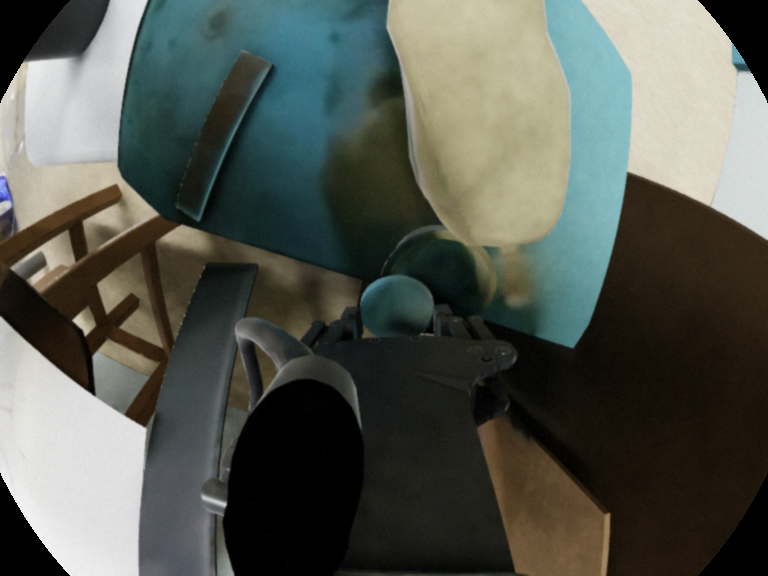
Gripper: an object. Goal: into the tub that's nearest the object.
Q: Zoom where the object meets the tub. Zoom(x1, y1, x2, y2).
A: zoom(240, 140, 510, 410)
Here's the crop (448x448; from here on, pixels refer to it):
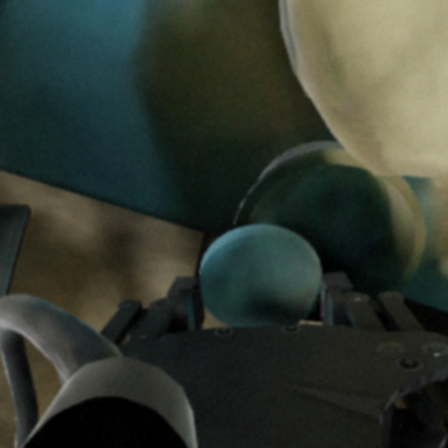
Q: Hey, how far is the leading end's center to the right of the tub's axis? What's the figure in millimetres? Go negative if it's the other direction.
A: -26.3
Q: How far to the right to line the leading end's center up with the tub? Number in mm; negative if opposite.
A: +26.3
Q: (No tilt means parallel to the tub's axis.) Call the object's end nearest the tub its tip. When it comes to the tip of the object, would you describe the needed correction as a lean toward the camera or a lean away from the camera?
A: Away
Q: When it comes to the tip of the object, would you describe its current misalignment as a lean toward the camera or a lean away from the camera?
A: Toward
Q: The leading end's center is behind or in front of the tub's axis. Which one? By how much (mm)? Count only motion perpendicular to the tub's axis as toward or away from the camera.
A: 6.2 mm behind
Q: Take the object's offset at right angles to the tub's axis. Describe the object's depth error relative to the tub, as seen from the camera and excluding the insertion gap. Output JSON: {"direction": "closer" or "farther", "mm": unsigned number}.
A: {"direction": "farther", "mm": 6.2}
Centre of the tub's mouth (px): (330, 246)
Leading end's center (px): (260, 272)
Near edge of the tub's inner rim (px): (326, 164)
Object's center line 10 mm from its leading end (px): (260, 290)
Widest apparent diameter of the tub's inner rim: 173 px
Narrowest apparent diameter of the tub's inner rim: 148 px
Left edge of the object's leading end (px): (202, 277)
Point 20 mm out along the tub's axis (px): (337, 277)
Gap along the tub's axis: 4.1 mm
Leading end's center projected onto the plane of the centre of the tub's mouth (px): (260, 266)
